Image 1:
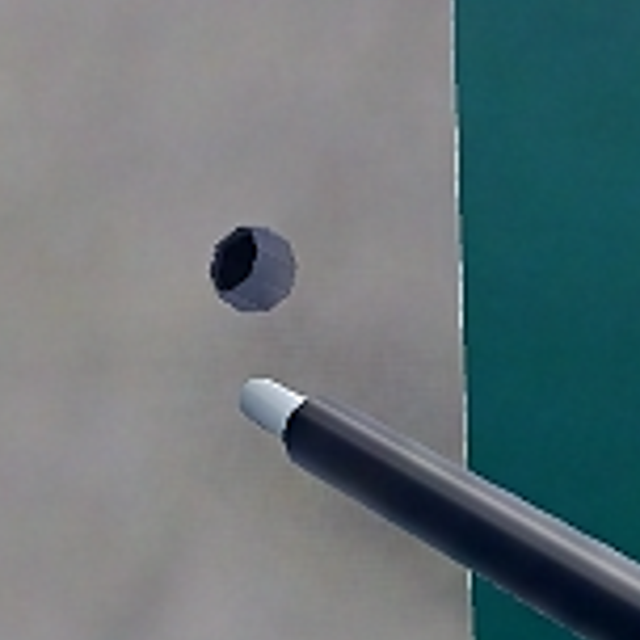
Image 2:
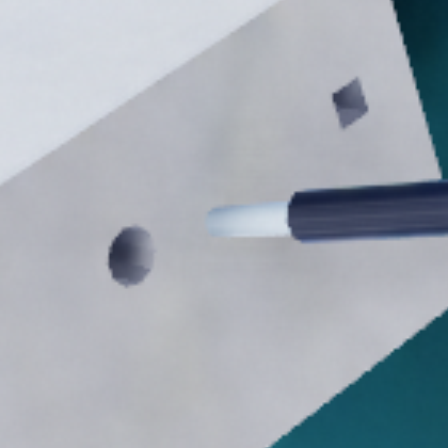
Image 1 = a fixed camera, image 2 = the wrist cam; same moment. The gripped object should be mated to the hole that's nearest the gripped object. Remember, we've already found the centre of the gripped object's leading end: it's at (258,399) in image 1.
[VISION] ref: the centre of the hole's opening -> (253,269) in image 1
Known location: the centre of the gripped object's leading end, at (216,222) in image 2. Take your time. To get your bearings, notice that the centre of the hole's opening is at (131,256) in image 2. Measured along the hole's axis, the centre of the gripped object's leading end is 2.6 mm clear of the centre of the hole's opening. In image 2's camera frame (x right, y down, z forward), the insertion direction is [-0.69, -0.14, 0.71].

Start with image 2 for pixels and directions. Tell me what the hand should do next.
Swing the gripped object's tail end 10° down in the image, pivoting on its leading end. Move the gripped object 4 mm down in the image and 6 mm towards the camera. Then slide it straight in.

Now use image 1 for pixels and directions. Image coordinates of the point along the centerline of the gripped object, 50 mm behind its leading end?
(626,613)

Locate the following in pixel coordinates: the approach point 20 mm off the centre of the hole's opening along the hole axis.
(319,300)

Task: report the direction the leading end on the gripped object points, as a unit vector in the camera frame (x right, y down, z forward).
[-0.26, -0.07, 0.96]

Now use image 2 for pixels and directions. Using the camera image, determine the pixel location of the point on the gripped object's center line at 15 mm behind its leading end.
(352,213)

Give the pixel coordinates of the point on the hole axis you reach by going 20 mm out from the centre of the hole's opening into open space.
(311,295)

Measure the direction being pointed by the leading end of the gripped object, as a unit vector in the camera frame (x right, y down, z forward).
[-0.70, 0.04, 0.72]

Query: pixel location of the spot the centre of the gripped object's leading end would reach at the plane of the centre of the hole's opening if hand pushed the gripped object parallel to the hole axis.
(193,217)

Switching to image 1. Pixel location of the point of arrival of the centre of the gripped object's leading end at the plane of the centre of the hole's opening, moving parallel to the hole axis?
(250,394)
